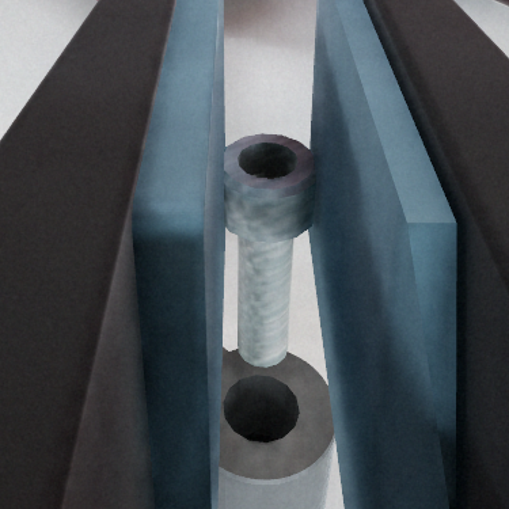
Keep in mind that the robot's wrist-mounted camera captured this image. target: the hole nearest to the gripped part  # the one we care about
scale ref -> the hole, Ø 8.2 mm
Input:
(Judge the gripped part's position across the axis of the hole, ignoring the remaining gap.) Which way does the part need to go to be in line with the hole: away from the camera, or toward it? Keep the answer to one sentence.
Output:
It needs to go toward the camera.
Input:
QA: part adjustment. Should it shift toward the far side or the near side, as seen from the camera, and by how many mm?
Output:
Near side, 5 mm
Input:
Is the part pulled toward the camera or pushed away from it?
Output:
pushed
